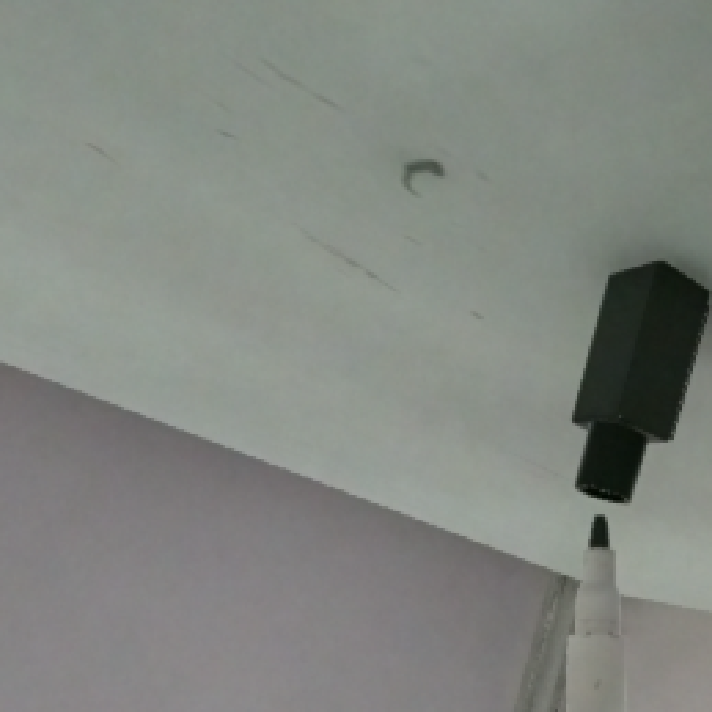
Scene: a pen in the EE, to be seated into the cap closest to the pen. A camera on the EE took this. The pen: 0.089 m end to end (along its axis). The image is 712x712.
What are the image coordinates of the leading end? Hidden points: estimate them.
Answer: (599,514)
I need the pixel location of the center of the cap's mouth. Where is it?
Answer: (602,495)
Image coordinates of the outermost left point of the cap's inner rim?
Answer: (578,488)
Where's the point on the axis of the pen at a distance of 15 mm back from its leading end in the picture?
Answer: (598,614)
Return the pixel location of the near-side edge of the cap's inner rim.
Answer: (603,490)
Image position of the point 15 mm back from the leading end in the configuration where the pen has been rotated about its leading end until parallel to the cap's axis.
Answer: (574,611)
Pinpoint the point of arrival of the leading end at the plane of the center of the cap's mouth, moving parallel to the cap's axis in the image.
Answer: (605,493)
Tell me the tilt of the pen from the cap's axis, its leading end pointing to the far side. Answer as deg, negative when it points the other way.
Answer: 0
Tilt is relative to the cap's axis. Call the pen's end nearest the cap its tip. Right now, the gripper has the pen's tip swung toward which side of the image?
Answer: Left
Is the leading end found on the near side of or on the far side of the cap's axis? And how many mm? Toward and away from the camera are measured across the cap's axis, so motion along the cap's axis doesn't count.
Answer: Hard to tell from this view: probably between 5.0 mm to the near side and 5.0 mm to the far side. I'd look again from closer, or from another side.
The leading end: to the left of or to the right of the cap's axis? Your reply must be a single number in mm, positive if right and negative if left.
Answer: 0.4
